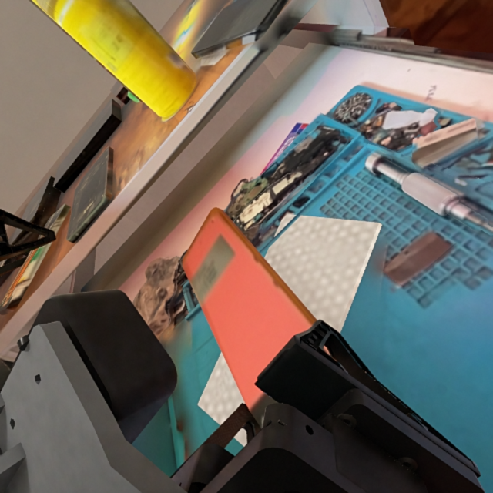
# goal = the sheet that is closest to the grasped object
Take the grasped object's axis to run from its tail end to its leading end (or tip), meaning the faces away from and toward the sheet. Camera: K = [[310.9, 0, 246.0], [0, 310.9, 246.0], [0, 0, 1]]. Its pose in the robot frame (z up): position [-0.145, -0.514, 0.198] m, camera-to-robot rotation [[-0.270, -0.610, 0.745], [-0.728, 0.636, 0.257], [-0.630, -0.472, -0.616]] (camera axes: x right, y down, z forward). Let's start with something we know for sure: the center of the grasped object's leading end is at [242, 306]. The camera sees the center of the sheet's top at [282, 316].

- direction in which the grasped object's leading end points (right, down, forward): [0.69, 0.21, 0.69]
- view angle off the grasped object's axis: 45°
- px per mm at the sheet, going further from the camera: 1.0
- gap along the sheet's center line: 38.5 mm
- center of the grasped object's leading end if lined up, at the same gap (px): [251, 298]
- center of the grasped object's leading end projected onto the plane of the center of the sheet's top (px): [274, 324]
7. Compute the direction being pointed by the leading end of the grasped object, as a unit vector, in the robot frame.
[0.20, -0.19, -0.96]
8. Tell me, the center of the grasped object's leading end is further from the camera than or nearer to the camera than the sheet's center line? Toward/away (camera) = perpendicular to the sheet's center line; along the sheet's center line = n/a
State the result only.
further
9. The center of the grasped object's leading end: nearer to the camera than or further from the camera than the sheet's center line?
further
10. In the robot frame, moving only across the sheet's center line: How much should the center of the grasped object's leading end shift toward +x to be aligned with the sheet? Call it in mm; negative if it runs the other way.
+0.9
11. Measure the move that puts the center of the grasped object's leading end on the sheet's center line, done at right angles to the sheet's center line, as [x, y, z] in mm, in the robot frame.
[0.9, -8.7, 0.0]
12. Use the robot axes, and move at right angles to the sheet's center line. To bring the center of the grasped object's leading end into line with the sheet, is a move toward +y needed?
no
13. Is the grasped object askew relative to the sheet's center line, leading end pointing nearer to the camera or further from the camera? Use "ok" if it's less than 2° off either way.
further
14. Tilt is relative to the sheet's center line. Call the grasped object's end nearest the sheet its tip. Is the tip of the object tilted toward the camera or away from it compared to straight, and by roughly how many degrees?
Away from the camera, 5°
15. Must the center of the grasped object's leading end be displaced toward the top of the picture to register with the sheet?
yes
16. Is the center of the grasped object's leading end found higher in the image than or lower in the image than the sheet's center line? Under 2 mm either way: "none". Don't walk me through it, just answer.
lower
